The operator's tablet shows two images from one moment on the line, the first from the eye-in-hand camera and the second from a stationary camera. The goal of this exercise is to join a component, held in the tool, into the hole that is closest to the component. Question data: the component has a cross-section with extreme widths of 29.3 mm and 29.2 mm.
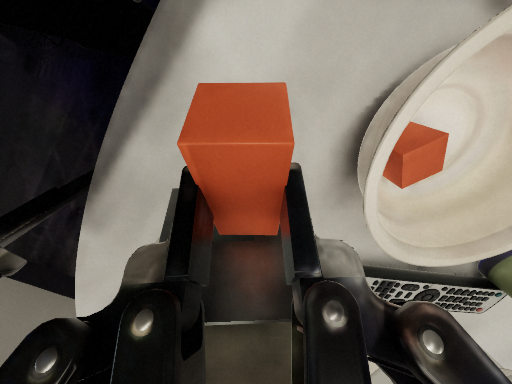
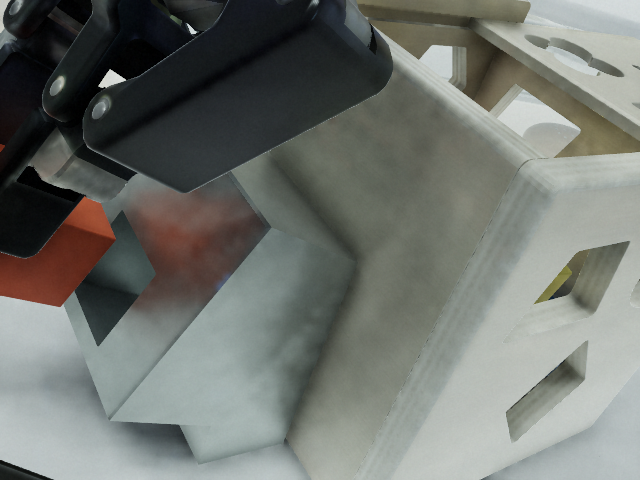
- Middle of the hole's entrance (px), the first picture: (227, 216)
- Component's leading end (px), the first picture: (249, 209)
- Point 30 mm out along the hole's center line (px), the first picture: (218, 185)
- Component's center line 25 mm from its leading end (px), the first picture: (246, 181)
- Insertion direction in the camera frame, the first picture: [0.02, 0.56, 0.83]
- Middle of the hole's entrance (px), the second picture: (110, 276)
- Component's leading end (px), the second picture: (76, 241)
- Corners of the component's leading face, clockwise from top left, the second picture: (90, 176), (117, 240), (60, 308), (39, 242)
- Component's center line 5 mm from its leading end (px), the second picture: (61, 237)
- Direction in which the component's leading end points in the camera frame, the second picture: [0.59, 0.25, 0.77]
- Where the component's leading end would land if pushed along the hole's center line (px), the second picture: (98, 247)
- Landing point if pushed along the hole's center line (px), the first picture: (249, 216)

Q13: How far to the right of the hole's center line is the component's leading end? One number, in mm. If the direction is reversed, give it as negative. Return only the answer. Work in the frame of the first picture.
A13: 12

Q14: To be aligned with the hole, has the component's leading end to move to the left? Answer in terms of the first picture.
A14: Yes

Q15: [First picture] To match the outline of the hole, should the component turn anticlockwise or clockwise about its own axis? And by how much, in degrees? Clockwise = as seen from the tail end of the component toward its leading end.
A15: 3° anticlockwise

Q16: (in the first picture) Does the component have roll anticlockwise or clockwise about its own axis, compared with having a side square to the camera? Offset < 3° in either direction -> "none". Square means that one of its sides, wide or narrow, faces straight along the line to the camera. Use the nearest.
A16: Clockwise

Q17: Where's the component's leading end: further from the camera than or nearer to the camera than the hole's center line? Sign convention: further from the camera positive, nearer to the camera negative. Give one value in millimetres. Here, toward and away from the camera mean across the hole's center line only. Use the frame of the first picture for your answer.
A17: -3

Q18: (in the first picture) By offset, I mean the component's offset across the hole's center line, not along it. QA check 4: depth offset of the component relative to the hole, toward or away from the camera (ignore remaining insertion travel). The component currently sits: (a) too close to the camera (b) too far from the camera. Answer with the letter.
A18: a
